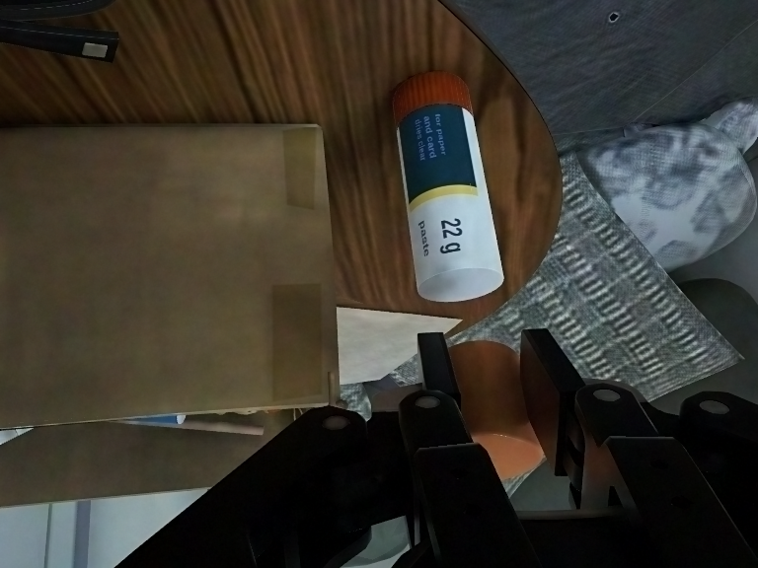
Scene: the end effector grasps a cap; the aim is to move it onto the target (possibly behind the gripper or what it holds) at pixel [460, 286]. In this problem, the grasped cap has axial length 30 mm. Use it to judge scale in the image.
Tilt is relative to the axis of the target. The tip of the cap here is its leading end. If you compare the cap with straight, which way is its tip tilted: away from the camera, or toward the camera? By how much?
Away from the camera, 23 degrees
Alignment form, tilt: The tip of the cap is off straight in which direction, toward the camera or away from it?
The tip is off straight by 23° away from the camera.
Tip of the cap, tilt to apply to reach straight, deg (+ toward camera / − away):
23°
